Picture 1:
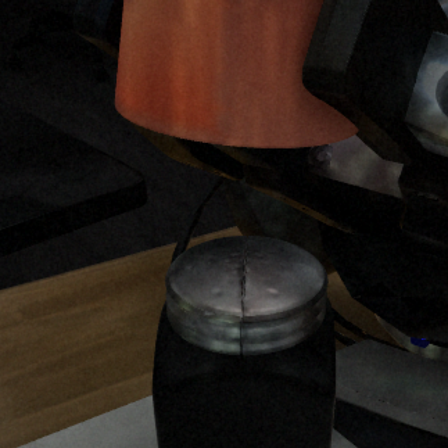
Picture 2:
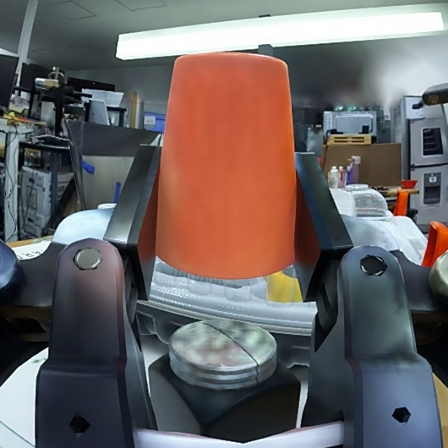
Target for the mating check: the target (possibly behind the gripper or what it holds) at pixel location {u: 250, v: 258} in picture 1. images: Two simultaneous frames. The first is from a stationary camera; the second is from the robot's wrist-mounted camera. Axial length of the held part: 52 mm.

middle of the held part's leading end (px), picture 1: (239, 115)
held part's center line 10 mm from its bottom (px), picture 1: (244, 48)
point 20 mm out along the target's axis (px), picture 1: (252, 153)
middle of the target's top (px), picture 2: (222, 336)
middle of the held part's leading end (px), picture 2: (224, 247)
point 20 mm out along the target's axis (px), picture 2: (224, 276)
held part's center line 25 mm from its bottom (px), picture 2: (227, 162)
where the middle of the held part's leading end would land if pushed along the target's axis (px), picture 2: (223, 329)
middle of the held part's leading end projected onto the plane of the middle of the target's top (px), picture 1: (238, 266)
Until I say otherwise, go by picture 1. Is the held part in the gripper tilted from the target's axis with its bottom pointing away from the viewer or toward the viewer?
toward
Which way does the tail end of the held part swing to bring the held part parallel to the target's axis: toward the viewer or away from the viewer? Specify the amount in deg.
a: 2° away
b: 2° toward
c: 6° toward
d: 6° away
c
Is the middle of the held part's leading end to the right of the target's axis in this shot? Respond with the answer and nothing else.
no
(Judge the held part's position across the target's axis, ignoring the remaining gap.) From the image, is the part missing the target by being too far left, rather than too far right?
Yes
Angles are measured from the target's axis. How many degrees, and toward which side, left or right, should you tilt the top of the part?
4 degrees, left
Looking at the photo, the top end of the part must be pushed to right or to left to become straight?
left
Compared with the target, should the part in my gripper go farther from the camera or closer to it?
It should go farther from the camera.
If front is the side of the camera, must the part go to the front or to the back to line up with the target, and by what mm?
To the back, 3.1 mm.
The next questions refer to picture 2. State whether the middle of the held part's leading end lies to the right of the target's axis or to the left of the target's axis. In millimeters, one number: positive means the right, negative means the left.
0.0
